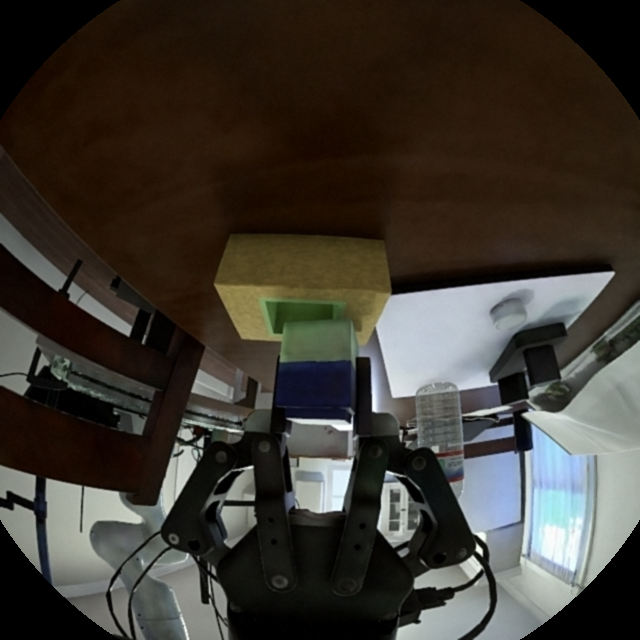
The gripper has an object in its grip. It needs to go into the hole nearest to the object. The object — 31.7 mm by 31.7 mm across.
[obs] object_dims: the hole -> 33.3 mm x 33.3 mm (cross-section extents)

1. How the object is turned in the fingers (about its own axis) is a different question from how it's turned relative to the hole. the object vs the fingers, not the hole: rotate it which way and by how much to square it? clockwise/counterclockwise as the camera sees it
clockwise, 12°

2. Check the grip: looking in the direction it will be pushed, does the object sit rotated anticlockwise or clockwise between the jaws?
It sits rotated anticlockwise between the jaws.

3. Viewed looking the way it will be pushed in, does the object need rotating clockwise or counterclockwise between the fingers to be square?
clockwise

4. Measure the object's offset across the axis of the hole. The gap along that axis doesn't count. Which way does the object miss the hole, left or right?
right

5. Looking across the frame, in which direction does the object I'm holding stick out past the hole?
To the right.

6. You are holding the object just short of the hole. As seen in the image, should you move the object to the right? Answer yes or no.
No

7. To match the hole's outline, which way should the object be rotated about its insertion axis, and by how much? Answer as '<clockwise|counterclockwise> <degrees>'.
clockwise 16

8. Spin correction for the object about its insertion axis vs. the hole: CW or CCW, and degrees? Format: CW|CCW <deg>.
CW 16

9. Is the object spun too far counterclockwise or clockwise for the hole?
Counterclockwise

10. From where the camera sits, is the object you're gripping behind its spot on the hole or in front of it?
Behind
